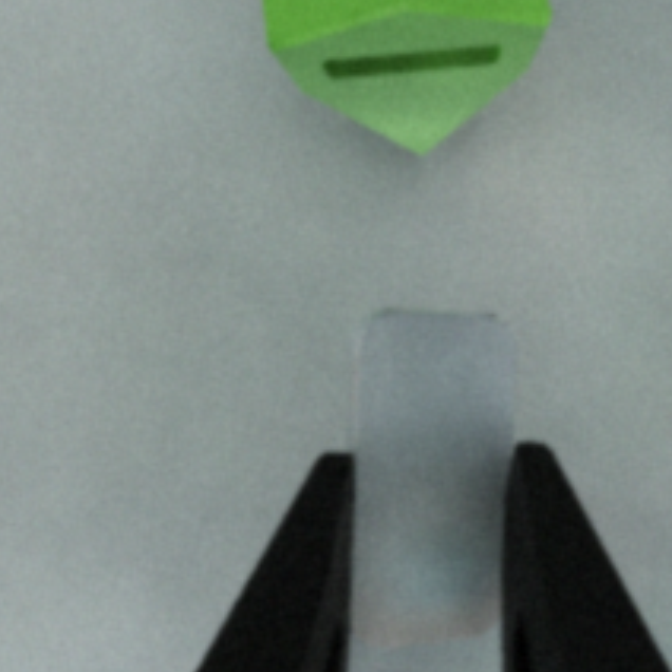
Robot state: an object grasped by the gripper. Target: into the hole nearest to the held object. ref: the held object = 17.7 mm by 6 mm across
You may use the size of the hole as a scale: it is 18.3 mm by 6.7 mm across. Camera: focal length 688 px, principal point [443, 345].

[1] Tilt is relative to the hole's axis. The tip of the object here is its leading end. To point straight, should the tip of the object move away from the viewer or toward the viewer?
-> toward

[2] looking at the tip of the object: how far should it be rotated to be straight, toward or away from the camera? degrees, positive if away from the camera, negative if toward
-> -3°

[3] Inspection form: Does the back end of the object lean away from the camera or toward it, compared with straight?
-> The back end leans 3° toward the camera.

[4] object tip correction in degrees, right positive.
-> -8
